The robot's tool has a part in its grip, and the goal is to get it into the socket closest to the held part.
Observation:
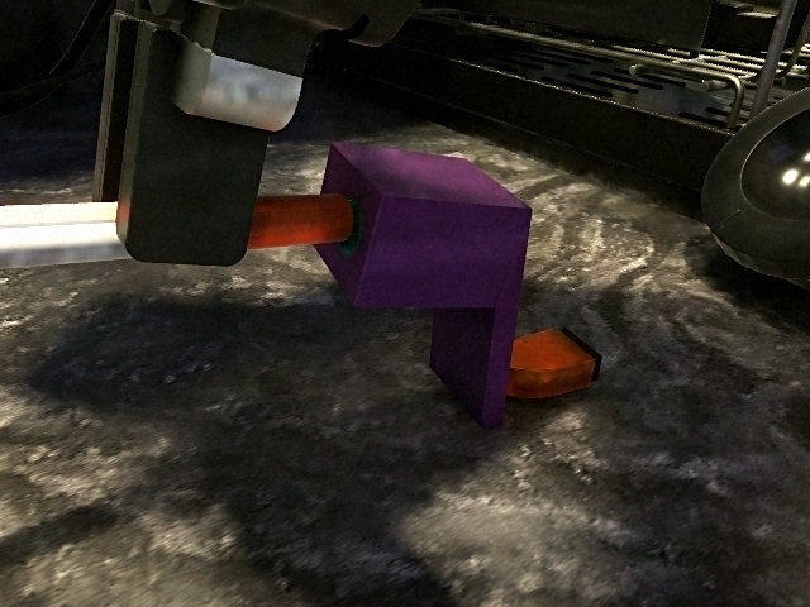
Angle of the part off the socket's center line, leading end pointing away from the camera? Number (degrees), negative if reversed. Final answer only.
9

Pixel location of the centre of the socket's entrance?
[348, 226]

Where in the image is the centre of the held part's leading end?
[341, 217]

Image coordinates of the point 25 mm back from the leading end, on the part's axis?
[231, 224]

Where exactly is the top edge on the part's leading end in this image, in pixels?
[340, 193]

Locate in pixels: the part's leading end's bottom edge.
[342, 241]

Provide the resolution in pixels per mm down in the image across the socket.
4.6

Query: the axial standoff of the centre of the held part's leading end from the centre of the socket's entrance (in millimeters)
2.0

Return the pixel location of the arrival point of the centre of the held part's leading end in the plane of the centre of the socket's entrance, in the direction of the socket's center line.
[349, 218]
